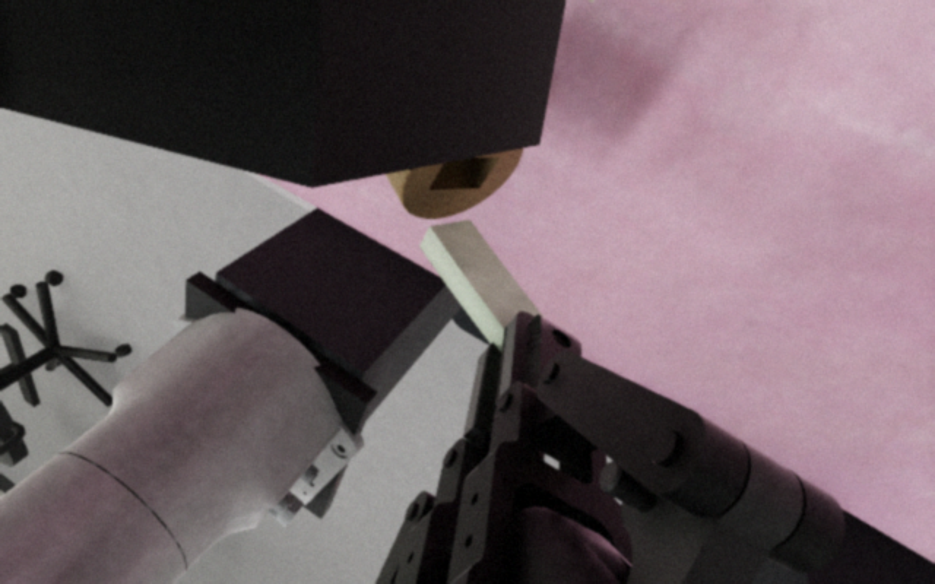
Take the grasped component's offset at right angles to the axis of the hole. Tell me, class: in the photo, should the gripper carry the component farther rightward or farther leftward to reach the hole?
It should carry it farther rightward.

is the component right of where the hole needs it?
no

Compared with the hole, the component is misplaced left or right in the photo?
Left

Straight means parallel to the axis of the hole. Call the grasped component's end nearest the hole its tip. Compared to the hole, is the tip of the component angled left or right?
Left.

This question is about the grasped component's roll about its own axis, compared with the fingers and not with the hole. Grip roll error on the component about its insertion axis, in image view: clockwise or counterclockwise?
counterclockwise
